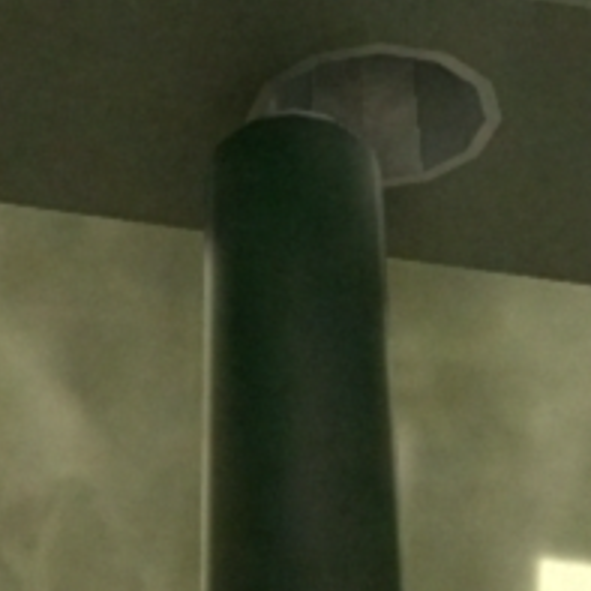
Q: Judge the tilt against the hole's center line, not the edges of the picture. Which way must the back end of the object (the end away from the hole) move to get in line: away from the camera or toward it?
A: Away from the camera
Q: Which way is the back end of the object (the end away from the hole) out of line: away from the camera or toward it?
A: Toward it
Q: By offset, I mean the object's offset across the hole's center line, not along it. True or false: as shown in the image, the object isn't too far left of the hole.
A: False
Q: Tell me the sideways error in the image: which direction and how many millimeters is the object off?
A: Left, 7 mm
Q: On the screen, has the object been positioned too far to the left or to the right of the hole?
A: It has been positioned too far to the left.
